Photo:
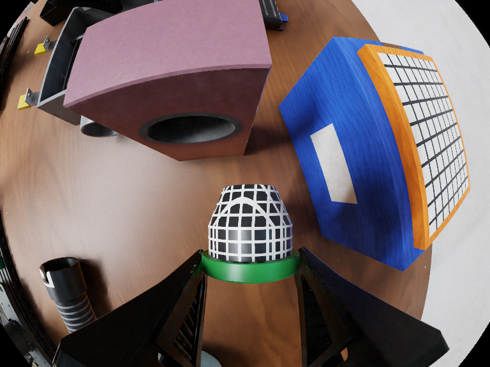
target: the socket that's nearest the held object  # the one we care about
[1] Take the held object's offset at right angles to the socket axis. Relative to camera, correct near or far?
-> Far

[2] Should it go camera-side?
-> No.

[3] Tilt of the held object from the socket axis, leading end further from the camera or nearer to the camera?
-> Further

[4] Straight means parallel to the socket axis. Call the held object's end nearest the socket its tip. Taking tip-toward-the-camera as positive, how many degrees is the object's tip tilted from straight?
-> -8 degrees

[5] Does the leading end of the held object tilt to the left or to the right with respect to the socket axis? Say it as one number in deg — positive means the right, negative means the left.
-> +5

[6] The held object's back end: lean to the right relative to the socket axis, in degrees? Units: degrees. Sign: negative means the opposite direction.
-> -5
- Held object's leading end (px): [249, 188]
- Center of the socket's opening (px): [190, 132]
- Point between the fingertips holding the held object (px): [250, 261]
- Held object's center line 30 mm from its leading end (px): [250, 252]
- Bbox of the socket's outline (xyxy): [146, 115, 234, 142]
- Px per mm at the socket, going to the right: 2.0
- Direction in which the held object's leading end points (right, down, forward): [-0.01, -0.99, 0.17]
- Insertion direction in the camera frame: [-0.09, -1.00, 0.01]
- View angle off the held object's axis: 82°
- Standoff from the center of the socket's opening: 30.3 mm
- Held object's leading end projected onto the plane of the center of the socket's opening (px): [244, 126]
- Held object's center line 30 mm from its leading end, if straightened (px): [254, 249]
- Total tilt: 10°
